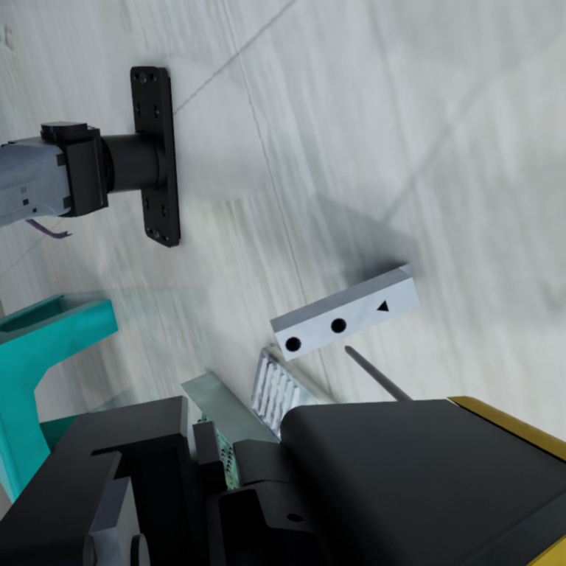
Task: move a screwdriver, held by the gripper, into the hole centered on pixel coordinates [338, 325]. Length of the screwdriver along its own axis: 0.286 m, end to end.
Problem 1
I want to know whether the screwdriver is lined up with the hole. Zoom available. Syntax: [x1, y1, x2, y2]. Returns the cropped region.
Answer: [310, 310, 410, 410]
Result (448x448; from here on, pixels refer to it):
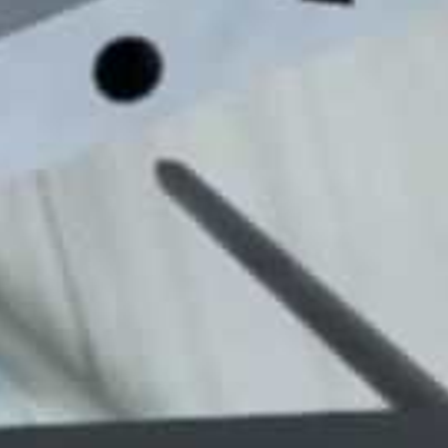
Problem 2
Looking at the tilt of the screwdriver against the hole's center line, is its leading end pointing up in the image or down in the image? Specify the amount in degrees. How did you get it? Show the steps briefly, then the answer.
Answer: Leading end at [159, 164]
50 mm back along its center line: [253, 248]
If it were straight, that would be at [272, 325]
The difference has a component of 74.3 px up in the image
At about 7.49 px/mm, that's 74.3 / 7.49 = 9.9 mm
Its tail end leans asin(9.9 / 50) = 11° that way, so its leading end points down in the image
Answer: down, 11°
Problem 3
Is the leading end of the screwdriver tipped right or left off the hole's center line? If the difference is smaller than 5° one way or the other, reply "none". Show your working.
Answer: Leading end at [159, 164]
50 mm back along its center line: [253, 248]
If it were straight, that would be at [272, 325]
The difference has a component of 20.0 px left
At about 7.92 px/mm, that's 20.0 / 7.92 = 2.5 mm
Its tail end leans asin(2.5 / 50) = 3° that way, so its leading end points right
Answer: none
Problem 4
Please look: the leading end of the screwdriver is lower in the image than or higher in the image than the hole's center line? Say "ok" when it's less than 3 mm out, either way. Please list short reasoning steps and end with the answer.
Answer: Leading end at [159, 164], hole at [127, 69]
Gap along the axis ≈ 0.4 mm
Pushed straight in, it lands at [158, 163]
Its miss has a component of 95.9 px down in the image
Scale that way ≈ 6.52 px/mm
Offset = 95.9 / 6.52 = 14.7 mm
Answer: lower
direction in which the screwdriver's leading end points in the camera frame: [-0.10, -0.07, 0.99]
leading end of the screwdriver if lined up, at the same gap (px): [128, 70]
